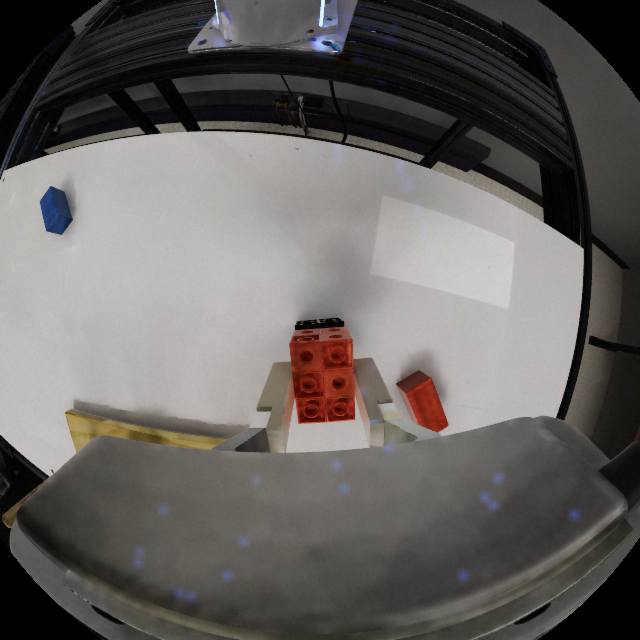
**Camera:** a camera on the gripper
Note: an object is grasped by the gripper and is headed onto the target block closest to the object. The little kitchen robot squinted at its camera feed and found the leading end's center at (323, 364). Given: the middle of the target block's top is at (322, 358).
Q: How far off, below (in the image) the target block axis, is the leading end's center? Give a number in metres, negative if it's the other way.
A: 0.0032
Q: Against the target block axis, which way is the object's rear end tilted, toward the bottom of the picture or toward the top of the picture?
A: down
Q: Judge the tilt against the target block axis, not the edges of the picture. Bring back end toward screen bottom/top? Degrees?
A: Toward screen top, 6°
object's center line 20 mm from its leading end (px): (323, 374)
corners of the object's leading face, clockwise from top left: (294, 330), (346, 326), (349, 395), (301, 399)
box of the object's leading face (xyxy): [294, 326, 349, 399]
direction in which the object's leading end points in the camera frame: [-0.01, -0.17, 0.98]
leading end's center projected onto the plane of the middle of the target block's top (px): (322, 363)
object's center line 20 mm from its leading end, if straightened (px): (324, 371)
